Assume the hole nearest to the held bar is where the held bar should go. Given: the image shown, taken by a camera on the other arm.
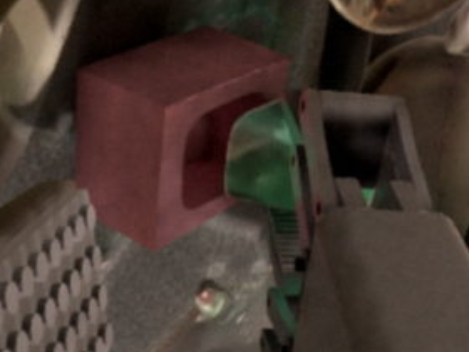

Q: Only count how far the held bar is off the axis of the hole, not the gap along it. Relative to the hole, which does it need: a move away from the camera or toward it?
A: toward
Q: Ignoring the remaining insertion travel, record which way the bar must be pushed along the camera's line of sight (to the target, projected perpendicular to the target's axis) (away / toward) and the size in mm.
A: Toward, 16.0 mm
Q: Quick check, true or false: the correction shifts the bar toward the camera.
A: True
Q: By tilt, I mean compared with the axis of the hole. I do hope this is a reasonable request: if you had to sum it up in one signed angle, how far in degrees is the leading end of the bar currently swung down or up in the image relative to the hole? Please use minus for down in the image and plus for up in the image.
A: +1.7°
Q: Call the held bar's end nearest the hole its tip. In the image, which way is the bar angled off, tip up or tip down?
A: Tip up
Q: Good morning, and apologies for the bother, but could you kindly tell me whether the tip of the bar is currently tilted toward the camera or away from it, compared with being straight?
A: Away
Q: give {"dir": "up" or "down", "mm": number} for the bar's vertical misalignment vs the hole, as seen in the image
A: {"dir": "up", "mm": 8.6}
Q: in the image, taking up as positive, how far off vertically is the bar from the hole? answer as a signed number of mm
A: +8.6 mm
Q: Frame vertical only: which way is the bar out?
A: Toward the top
